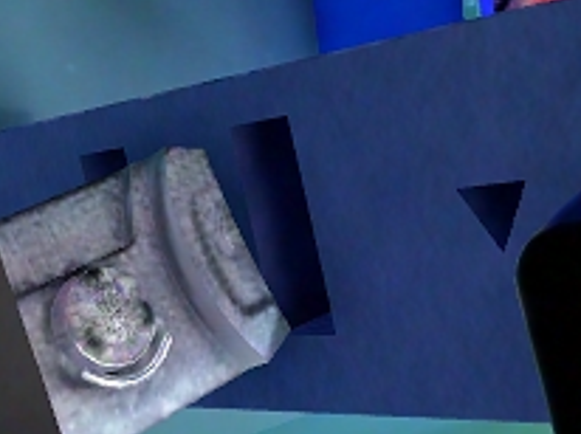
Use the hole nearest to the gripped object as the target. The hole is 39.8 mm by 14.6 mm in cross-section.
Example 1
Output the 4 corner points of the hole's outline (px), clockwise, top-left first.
x=228, y=126, x=287, y=115, x=336, y=335, x=276, y=336
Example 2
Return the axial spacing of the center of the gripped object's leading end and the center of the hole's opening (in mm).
15 mm
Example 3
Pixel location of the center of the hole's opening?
x=282, y=229
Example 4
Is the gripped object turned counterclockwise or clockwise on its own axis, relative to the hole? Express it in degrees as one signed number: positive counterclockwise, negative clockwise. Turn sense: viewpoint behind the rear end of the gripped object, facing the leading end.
13
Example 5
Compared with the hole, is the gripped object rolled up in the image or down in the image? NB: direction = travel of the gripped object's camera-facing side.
Up
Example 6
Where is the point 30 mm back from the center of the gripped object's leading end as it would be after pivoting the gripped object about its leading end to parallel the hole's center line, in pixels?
x=90, y=298
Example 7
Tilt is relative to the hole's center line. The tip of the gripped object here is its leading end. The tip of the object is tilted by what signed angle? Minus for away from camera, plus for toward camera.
+5°
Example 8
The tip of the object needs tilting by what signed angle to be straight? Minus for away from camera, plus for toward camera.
-5°
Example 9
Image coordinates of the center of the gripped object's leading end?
x=224, y=249
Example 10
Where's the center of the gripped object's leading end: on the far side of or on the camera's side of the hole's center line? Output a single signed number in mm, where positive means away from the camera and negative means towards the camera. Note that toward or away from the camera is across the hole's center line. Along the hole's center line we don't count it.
0
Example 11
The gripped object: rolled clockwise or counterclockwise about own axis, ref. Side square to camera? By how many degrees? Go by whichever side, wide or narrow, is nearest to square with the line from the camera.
Clockwise, 1°
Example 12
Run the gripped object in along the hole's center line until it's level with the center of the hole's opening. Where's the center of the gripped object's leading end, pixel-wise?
x=280, y=229
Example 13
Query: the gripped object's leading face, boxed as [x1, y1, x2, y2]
[154, 146, 287, 355]
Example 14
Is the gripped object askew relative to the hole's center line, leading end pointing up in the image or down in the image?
Up
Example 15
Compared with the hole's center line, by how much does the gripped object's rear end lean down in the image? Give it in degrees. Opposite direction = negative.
5
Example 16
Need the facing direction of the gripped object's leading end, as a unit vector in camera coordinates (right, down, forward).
[0.70, -0.34, 0.63]
